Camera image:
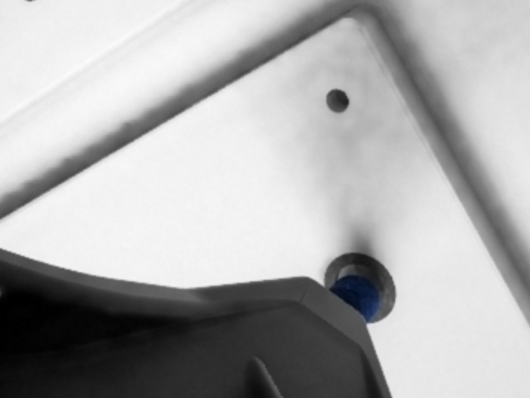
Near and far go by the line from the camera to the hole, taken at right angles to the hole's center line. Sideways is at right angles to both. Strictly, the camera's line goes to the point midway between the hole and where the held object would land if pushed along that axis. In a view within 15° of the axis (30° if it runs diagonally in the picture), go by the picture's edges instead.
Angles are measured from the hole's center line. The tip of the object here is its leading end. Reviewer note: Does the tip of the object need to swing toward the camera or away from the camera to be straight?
The tip needs to swing 8° toward the camera.

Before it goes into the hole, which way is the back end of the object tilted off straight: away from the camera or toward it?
The back end is tilted 8° toward the camera.

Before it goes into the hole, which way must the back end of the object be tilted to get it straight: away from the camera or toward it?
The back end must be tilted 8° away from the camera.
